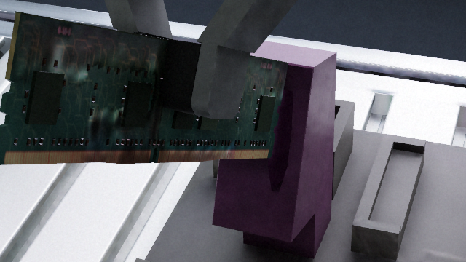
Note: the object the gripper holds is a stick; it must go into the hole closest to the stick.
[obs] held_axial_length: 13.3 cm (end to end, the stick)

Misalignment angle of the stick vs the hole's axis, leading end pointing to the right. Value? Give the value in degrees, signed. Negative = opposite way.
9
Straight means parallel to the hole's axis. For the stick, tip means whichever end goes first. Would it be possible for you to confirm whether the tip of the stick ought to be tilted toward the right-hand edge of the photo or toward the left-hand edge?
It ought to be tilted toward the left-hand edge.
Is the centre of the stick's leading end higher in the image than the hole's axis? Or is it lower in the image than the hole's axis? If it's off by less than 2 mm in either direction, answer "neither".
Higher
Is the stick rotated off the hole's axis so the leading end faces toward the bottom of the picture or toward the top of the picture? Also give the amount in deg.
12 degrees down
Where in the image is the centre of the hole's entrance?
[280, 141]
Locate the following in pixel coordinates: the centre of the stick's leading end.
[278, 109]
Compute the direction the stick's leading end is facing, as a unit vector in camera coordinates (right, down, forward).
[0.48, 0.04, 0.88]
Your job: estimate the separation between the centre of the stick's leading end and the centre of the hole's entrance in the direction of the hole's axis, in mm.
4.5
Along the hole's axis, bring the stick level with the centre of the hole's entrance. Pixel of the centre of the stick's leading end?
[281, 107]
